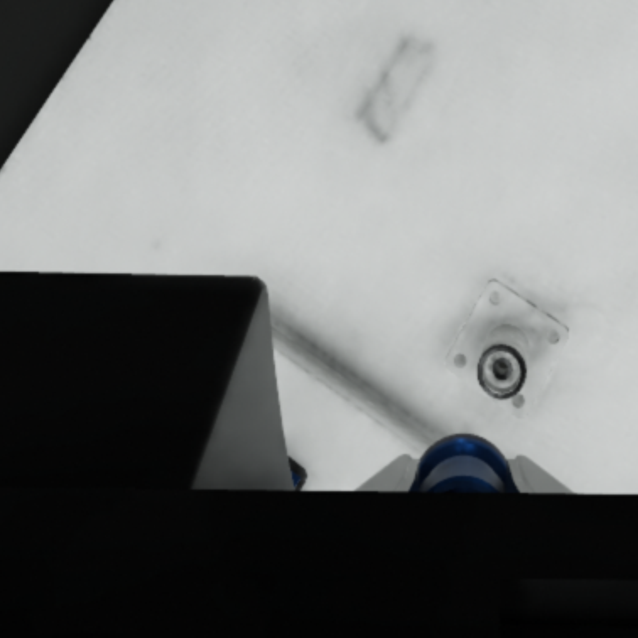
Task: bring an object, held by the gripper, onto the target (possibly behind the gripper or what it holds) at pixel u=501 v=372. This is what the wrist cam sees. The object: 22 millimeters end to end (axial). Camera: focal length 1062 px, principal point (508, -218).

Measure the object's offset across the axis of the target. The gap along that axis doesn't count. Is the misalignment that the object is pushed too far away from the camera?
Yes
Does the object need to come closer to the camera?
Yes.
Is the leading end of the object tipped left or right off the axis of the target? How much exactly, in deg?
5 degrees left
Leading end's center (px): (462, 491)
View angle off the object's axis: 19 degrees
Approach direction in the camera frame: [0.06, 0.25, 0.97]
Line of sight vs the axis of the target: 15 degrees
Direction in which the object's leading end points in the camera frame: [-0.04, 0.26, 0.97]
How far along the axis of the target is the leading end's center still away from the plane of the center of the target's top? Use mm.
Hard to tell from nearly end-on: roughly 23 to 45 mm. A look from the side would settle it.
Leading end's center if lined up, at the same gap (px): (486, 441)
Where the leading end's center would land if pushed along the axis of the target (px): (481, 412)
